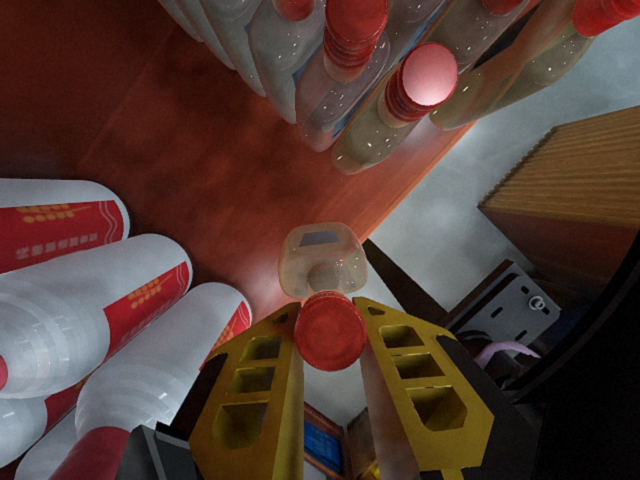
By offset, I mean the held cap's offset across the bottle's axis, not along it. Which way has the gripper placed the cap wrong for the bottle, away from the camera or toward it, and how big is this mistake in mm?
Away from the camera, 1.9 mm.
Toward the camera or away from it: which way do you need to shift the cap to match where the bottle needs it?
Toward
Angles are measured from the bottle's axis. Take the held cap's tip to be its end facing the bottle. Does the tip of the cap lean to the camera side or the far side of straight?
It leans to the far side, by 18°.
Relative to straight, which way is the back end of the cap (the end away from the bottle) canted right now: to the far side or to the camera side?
Camera side
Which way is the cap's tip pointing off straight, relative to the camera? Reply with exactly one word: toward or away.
away
